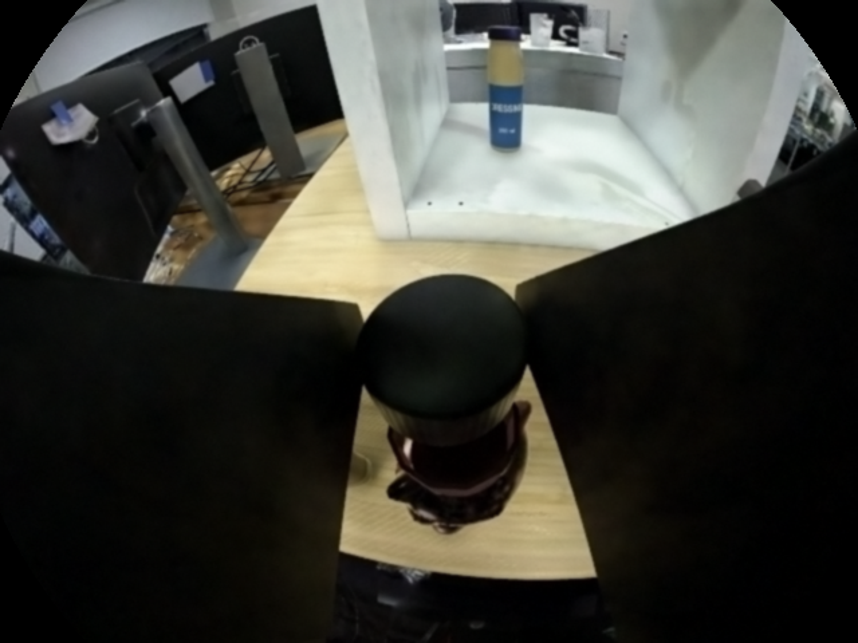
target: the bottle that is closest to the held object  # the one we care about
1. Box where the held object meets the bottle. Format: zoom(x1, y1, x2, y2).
zoom(260, 230, 550, 520)
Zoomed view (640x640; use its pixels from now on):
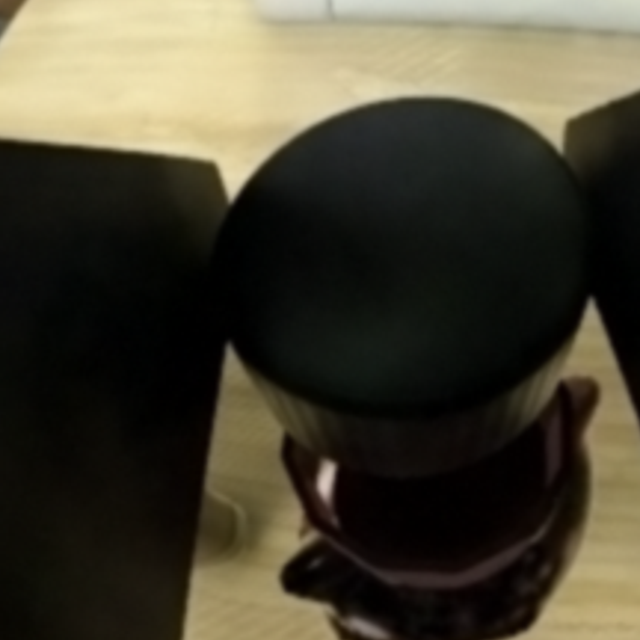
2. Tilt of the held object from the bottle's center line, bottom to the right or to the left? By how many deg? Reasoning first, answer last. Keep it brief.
Bottom at [409, 318]
20 mm back along its center line: [396, 225]
If it were straight, that would be at [394, 222]
The difference has a component of 1.5 px to the right
At about 10.7 px/mm, that's 1.5 / 10.7 = 0.1 mm
Its top leans asin(0.1 / 20) = 0° that way
=> 0°
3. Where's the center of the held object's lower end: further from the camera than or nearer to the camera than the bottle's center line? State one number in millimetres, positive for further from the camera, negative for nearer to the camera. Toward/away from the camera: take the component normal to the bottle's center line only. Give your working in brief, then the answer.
Bottom at [409, 318], bottle at [426, 428]
Gap along the axis ≈ 3.2 mm
Pushed straight on, it lands at [410, 329]
Its miss has a component of 99.7 px further from the camera
Scale that way ≈ 7.85 px/mm
Offset = 99.7 / 7.85 = 12.7 mm
=> 12.7
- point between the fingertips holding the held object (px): [384, 175]
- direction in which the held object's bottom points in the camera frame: [0.10, 0.57, 0.81]
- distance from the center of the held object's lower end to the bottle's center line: 12.7 mm
